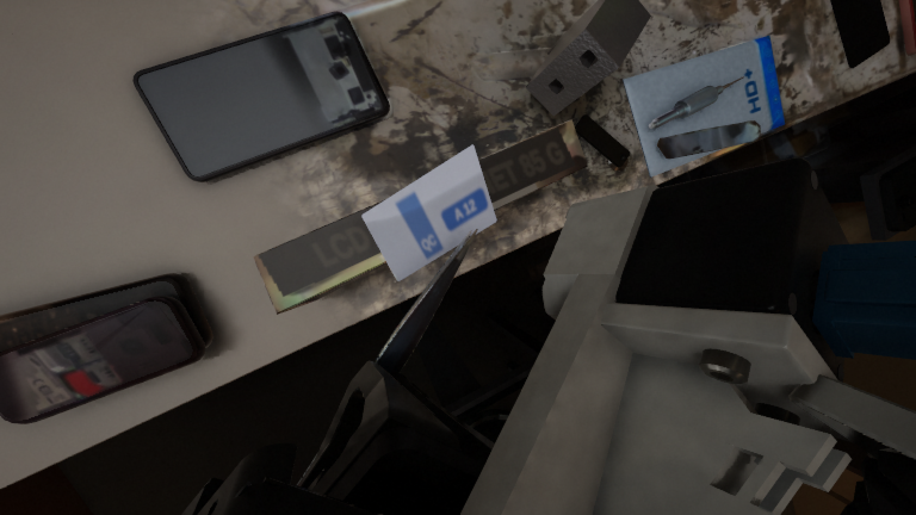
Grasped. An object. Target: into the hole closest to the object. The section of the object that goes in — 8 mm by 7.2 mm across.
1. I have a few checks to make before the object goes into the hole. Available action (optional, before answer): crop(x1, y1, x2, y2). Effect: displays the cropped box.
crop(400, 0, 740, 340)
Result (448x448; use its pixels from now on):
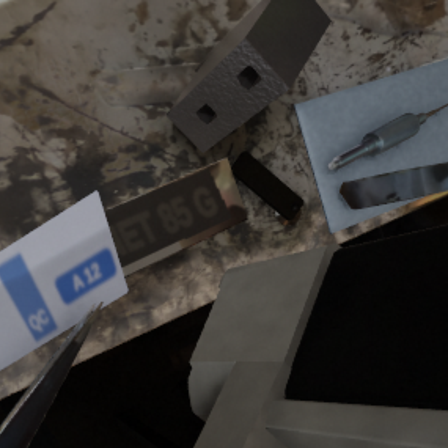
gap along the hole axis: 141 mm
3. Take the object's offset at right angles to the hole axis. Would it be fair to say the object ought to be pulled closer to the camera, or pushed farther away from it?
pushed
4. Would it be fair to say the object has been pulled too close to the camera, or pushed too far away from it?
pulled
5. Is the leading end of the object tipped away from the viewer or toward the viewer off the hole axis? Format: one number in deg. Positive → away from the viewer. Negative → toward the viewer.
-4
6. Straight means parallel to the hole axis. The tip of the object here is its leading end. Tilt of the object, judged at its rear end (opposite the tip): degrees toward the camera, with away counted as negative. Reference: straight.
-4°
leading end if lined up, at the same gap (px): (95, 308)
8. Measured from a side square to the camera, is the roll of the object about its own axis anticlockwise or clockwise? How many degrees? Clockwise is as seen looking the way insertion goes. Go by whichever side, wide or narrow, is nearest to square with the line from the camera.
clockwise, 17°
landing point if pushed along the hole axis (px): (254, 67)
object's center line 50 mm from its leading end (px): (24, 419)
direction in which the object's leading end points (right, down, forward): [0.52, -0.82, 0.24]
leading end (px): (98, 302)
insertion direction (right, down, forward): [0.53, -0.80, 0.30]
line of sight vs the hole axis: 38°
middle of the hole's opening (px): (248, 78)
